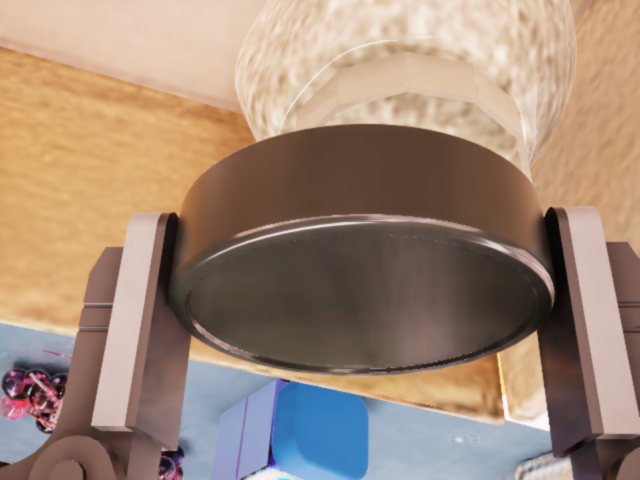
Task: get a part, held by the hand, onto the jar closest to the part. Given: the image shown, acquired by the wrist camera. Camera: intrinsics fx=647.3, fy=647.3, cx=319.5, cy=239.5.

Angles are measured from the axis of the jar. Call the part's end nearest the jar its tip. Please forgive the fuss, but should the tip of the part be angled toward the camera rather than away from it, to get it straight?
No

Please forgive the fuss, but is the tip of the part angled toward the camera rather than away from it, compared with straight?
Yes

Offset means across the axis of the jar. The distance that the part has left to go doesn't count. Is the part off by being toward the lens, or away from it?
Toward the lens, 19.6 mm.

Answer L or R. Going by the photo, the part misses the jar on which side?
L

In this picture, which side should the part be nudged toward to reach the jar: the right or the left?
It should be nudged toward the right.

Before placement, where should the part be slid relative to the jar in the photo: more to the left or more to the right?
It should be slid more to the right.
